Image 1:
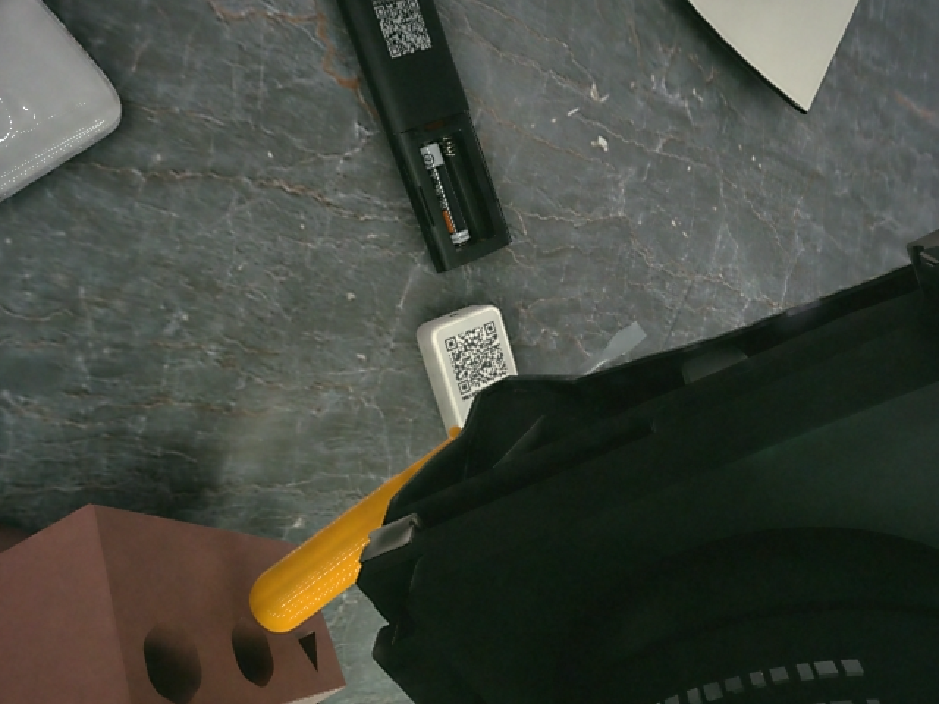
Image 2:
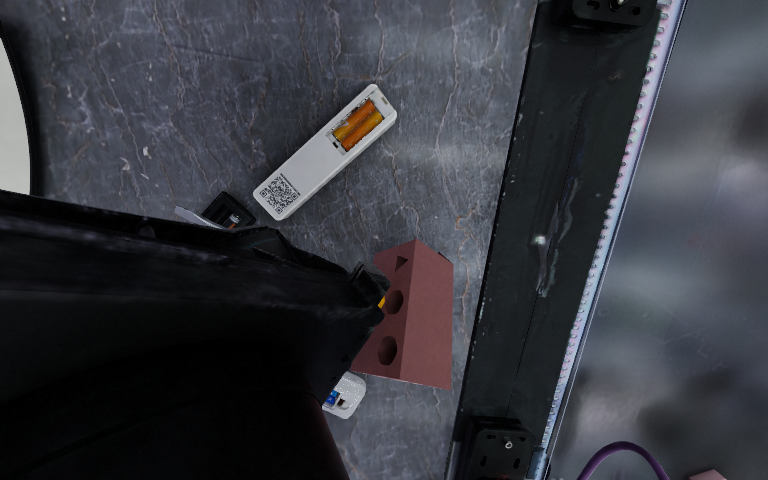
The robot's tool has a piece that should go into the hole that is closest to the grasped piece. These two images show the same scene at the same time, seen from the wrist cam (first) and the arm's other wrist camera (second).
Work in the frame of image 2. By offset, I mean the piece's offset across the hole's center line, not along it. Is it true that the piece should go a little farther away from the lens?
No
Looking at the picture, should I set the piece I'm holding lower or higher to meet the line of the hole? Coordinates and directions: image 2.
higher
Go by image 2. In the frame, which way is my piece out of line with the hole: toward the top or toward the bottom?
bottom
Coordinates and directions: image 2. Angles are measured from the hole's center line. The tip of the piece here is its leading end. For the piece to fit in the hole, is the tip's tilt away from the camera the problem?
No
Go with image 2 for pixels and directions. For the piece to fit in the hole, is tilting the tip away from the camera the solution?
Yes
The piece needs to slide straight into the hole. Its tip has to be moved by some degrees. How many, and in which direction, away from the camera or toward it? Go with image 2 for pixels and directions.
11 degrees, away from the camera.
